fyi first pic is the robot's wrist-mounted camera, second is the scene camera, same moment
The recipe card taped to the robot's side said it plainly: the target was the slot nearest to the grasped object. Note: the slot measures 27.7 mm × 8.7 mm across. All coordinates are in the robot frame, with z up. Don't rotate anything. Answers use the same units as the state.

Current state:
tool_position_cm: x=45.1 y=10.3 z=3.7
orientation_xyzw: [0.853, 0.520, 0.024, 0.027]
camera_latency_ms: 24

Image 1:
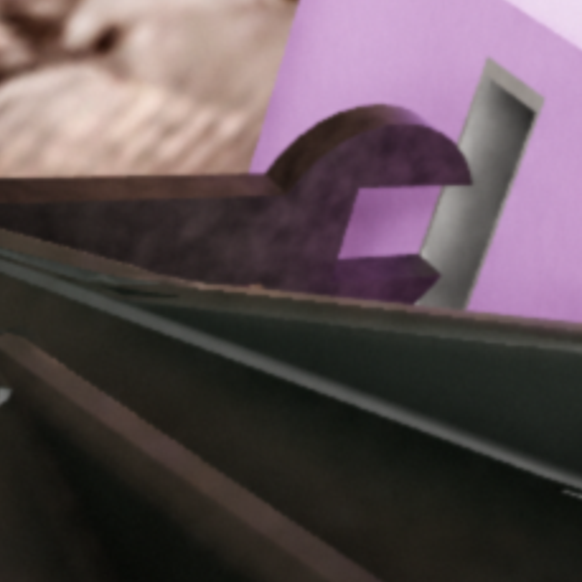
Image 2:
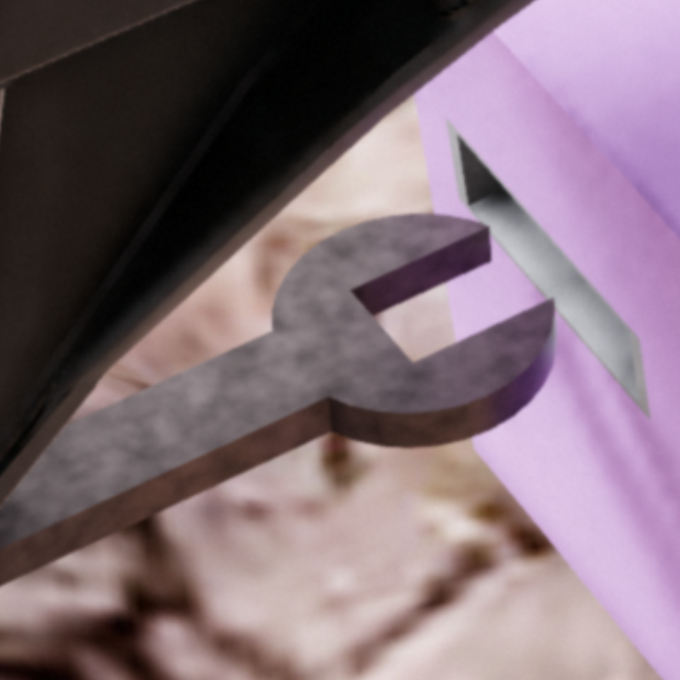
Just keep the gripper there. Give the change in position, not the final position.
x=0.0 y=0.0 z=0.0
